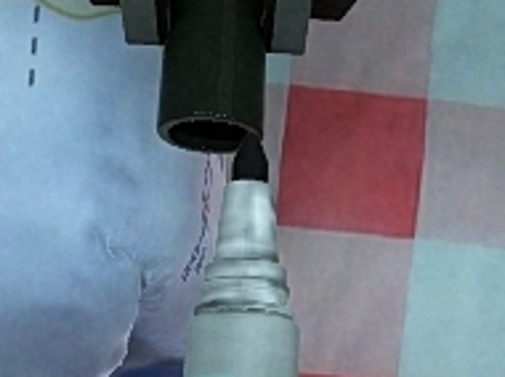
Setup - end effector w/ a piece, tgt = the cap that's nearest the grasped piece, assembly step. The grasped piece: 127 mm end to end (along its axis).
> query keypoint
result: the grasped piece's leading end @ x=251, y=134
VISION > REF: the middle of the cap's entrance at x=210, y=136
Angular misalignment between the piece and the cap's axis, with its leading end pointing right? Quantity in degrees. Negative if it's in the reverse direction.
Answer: -1
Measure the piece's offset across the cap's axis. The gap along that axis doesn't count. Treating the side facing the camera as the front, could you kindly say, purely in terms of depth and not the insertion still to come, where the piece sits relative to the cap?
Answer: In front of it
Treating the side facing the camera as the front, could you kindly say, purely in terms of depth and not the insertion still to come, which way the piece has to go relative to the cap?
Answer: Toward the back
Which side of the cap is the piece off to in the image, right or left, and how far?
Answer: Right, 6.0 mm
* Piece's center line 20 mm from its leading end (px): x=245, y=275
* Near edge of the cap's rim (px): x=210, y=120
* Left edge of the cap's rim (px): x=167, y=133
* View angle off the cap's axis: 71°
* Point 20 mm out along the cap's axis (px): x=202, y=267
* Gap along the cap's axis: 4.0 mm
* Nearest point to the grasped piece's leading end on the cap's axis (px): x=208, y=162
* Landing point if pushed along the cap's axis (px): x=253, y=106
